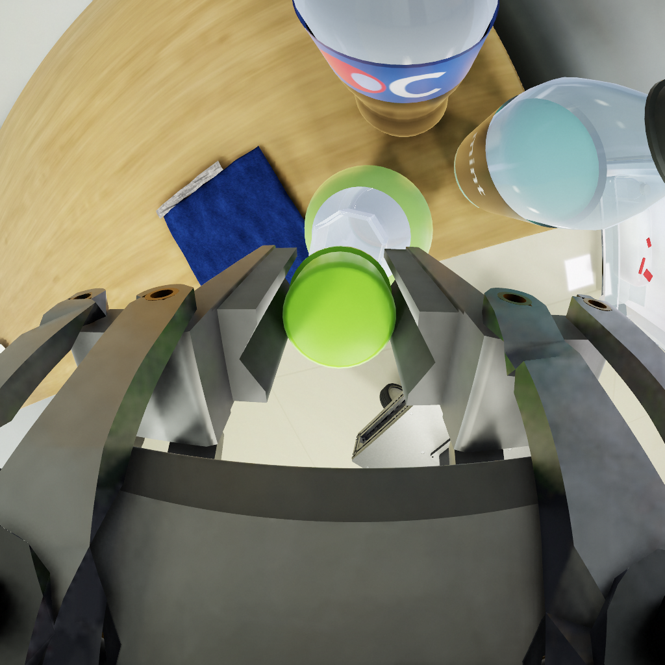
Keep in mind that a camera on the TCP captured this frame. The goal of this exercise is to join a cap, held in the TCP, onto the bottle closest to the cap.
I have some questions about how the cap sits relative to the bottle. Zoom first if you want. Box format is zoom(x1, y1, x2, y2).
zoom(230, 170, 470, 410)
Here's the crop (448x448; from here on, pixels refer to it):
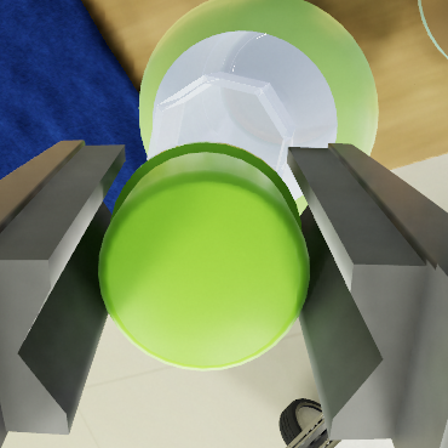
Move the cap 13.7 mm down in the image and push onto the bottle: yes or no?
No. That move goes the wrong way. Tilt the cap's tail end 10 deg left and 3 deg down in the image, pivoting on its leading end. Move the cap 13.7 mm up in the image. Then guide it straight on.
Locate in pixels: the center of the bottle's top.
(217, 148)
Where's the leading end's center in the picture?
(205, 236)
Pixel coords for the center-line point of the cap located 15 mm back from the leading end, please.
(204, 262)
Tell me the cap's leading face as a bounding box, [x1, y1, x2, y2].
[111, 141, 299, 323]
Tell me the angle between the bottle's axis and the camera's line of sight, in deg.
13
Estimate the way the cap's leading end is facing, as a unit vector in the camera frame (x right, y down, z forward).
[0.04, -0.37, 0.93]
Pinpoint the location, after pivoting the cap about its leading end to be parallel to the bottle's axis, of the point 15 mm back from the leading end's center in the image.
(187, 266)
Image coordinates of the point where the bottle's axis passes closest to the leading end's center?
(207, 158)
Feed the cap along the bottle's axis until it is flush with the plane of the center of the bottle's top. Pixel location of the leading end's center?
(215, 220)
